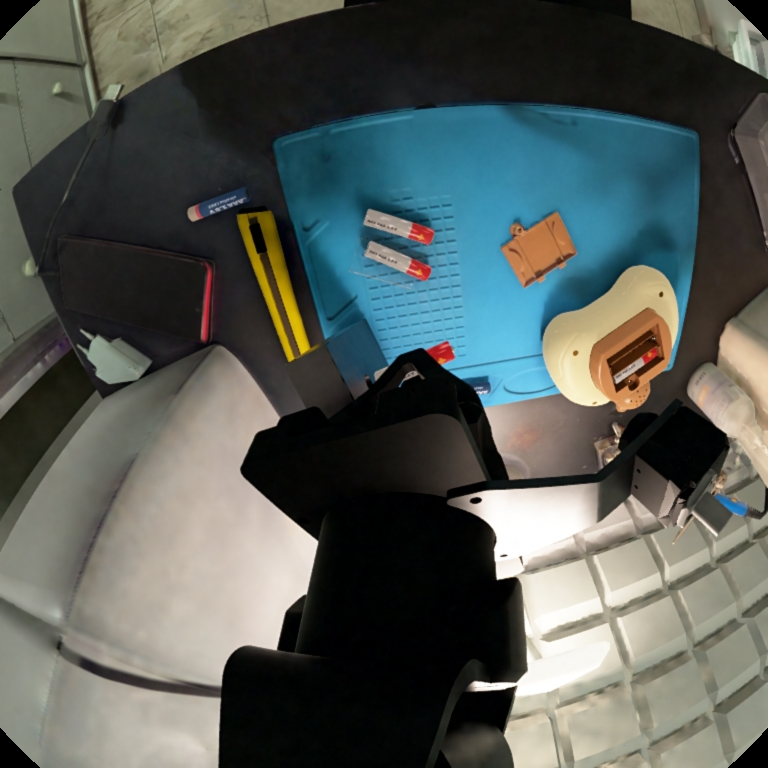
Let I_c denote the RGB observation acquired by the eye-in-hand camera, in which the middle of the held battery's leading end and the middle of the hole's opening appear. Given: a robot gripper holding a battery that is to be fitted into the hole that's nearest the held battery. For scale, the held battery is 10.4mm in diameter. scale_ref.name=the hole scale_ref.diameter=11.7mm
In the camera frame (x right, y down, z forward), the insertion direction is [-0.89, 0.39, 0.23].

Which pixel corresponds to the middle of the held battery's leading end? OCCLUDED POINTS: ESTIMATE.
x=378, y=381
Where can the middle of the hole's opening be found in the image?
x=370, y=384
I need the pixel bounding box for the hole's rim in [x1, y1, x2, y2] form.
[364, 374, 375, 395]
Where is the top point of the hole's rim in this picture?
x=365, y=374
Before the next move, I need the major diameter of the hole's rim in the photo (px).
22 px
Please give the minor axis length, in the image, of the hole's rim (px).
6 px
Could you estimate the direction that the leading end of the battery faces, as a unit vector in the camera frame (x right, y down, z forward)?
[-0.90, 0.39, 0.22]
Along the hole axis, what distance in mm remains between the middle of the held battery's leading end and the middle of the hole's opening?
3.1 mm
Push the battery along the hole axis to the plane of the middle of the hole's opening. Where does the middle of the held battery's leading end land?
x=373, y=383
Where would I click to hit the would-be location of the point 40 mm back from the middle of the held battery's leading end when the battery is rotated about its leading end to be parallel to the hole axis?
x=446, y=351
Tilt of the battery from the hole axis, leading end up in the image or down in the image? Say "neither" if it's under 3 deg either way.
neither
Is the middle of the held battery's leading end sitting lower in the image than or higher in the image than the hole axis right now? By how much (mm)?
0.0 mm
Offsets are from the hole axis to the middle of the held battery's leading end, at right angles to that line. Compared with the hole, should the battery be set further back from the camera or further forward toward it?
Further forward
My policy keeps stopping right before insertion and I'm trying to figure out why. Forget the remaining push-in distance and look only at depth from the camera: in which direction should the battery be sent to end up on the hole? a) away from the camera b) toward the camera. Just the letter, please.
b
